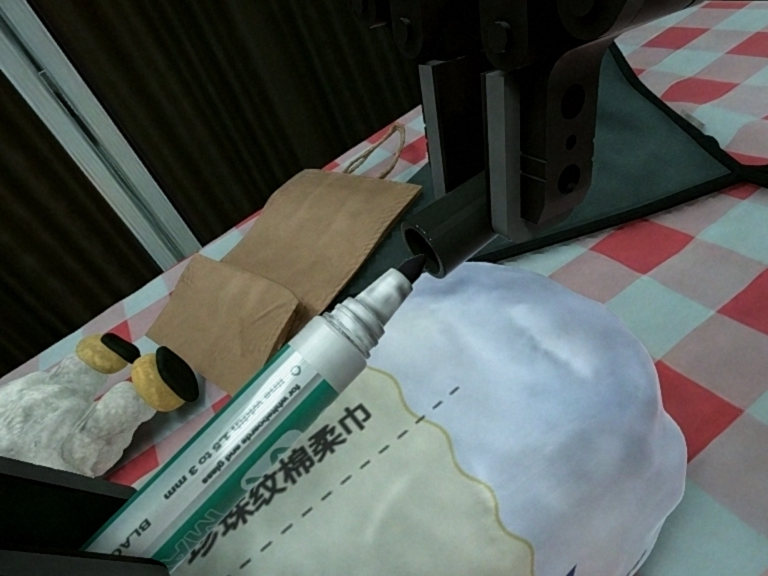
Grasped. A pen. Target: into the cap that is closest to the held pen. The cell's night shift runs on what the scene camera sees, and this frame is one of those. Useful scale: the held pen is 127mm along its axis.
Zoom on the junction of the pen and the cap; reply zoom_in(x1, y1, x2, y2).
zoom_in(320, 190, 490, 360)
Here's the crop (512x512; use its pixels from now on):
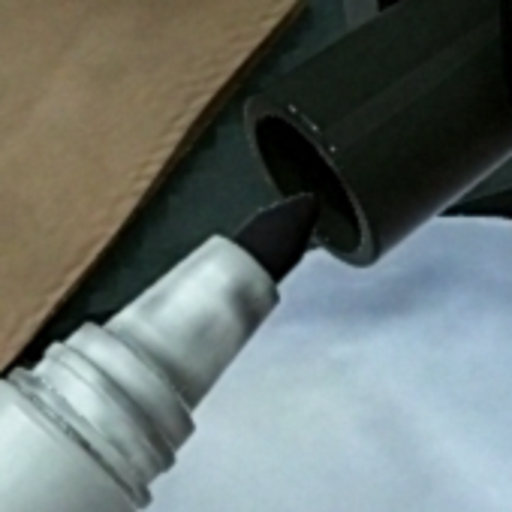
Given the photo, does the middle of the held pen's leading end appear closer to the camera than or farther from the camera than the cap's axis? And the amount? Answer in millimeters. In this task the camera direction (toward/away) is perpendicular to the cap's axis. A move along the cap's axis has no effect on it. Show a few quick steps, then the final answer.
Leading end at [313, 200], cap at [307, 184]
Gap along the axis ≈ 1.5 mm
Pushed straight in, it lands at [328, 189]
Its miss has a component of 14.1 px closer to the camera
Scale that way ≈ 4.34 px/mm
Offset = 14.1 / 4.34 = 3.2 mm
Answer: Closer, 3.2 mm
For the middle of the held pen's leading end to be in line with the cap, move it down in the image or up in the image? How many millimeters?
Up, 1.3 mm
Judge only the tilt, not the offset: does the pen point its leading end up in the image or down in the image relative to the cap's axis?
Up
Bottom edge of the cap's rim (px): [355, 250]
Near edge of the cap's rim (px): [330, 167]
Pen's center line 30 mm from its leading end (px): [35, 484]
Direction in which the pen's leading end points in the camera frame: [0.68, -0.69, 0.22]
